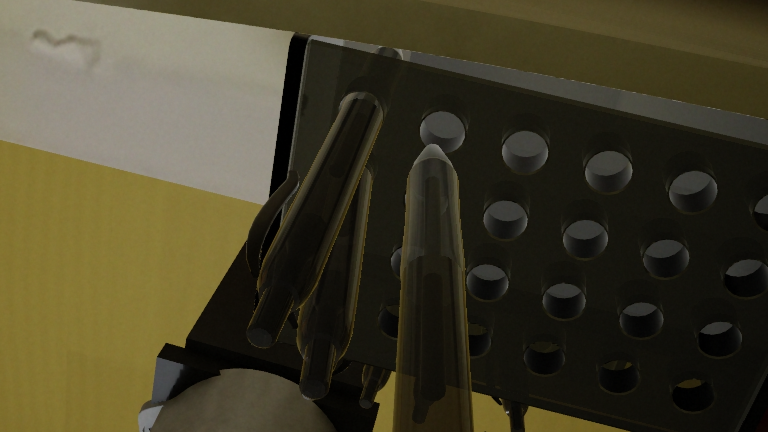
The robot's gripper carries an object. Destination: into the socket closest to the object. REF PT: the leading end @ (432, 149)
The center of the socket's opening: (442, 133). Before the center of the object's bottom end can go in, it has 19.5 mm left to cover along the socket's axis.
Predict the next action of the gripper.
Swing the object's back end 6.2 degrees to the left, pivoting on its leading end. Move the object 3.6 mm further from the camera. Then slide it straight in.
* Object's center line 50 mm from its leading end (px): (432, 266)
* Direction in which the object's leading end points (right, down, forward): [0.05, -0.46, 0.89]
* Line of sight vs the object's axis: 23.3 degrees
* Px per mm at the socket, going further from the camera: 3.8
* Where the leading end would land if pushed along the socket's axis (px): (441, 118)
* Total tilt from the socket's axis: 6.2 degrees
